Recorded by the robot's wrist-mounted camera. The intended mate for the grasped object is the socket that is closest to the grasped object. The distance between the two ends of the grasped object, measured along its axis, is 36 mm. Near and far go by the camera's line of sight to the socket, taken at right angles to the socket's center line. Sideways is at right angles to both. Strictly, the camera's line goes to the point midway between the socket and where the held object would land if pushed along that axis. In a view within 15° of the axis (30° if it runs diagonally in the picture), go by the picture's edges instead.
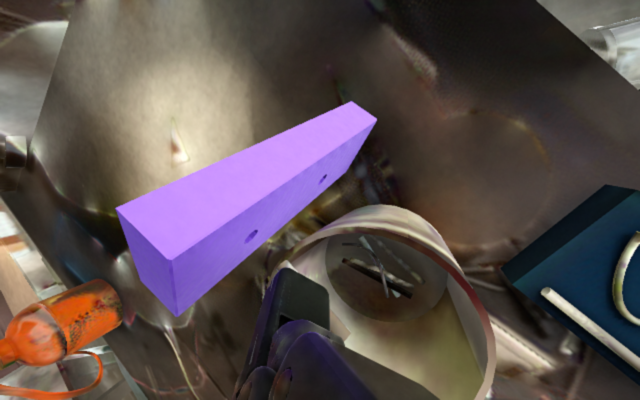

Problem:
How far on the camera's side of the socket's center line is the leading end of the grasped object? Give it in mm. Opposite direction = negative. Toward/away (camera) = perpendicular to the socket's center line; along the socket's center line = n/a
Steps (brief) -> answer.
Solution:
Leading end at (281, 264), socket at (251, 236)
Gap along the axis ≈ 16.9 mm
Pushed straight in, it lands at (251, 238)
Its miss has a component of 1.2 px farther from the camera
Scale that way ≈ 0.66 px/mm
Offset = 1.2 / 0.66 = 1.8 mm
=> -1.8

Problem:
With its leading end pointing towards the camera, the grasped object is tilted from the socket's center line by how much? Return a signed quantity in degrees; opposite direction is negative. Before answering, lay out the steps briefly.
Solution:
Leading end at (281, 264)
30 mm back along its center line: (333, 324)
If it were straight, that would be at (339, 316)
The difference has a component of 1.3 px closer to the camera
At about 0.46 px/mm, that's 1.3 / 0.46 = 2.8 mm
Its tail end leans asin(2.8 / 30) = 5° that way, so its leading end points farther from the camera
=> -5
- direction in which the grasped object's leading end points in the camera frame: [-0.69, -0.67, 0.29]
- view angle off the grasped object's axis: 78 deg
